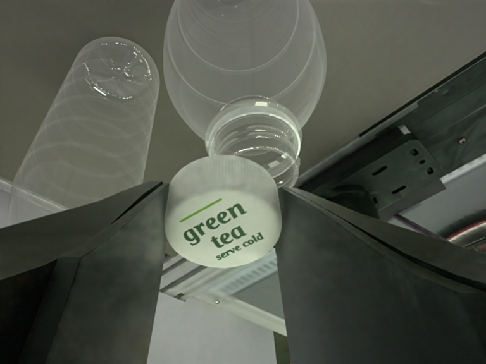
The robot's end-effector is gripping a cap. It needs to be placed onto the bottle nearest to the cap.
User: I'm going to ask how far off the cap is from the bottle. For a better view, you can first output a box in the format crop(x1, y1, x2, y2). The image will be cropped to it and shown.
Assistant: crop(60, 50, 350, 340)
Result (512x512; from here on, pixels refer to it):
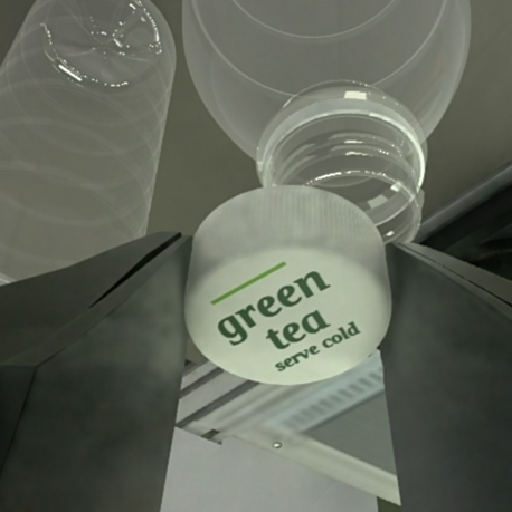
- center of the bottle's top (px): [349, 224]
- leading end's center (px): [288, 264]
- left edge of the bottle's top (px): [276, 230]
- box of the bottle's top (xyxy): [277, 169, 421, 271]
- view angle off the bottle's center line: 45.4°
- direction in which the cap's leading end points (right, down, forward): [-0.05, -0.63, 0.78]
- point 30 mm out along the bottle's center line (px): [367, 375]
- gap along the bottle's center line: 10.9 mm
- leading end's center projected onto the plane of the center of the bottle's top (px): [286, 215]

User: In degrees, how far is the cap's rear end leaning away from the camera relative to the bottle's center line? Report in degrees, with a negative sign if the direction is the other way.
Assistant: -6.9

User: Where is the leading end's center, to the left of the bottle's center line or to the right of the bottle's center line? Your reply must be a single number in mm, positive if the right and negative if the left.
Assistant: -10.5

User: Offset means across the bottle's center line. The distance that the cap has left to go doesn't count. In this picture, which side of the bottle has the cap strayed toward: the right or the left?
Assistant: It has strayed toward the left.

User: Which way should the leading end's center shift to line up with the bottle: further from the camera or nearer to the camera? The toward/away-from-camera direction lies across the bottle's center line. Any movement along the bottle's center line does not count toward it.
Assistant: further
